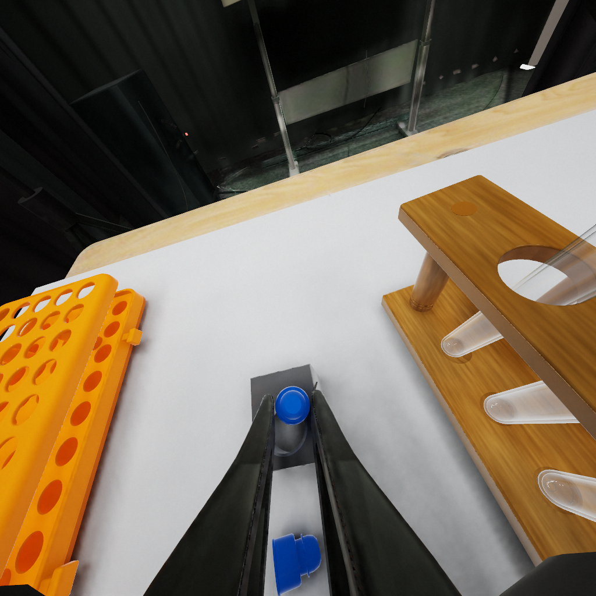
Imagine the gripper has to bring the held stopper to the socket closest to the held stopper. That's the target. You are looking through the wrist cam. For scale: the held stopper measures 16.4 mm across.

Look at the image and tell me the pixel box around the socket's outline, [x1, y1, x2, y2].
[262, 402, 305, 453]
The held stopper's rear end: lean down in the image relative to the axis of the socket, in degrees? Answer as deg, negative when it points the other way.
1
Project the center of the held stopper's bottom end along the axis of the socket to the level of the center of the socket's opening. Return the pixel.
(294, 406)
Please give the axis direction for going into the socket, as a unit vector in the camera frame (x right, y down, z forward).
[0.24, 0.52, 0.82]
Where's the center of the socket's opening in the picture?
(283, 426)
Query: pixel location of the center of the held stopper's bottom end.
(292, 405)
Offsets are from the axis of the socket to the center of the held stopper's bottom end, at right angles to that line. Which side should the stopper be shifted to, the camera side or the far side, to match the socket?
The far side, 3.3 mm.
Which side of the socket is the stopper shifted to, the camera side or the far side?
The camera side, 3.3 mm.
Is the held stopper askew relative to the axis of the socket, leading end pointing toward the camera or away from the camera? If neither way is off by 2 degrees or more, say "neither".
Away
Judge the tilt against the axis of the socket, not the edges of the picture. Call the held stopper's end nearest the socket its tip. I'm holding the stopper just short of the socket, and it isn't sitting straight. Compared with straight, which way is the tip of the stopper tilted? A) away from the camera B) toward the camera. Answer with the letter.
A
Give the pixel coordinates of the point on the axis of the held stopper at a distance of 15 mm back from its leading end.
(292, 404)
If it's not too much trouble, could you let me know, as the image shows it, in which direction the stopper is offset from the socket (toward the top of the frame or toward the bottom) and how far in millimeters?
Toward the top of the frame, 9.7 mm
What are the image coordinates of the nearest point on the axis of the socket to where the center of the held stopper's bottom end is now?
(280, 426)
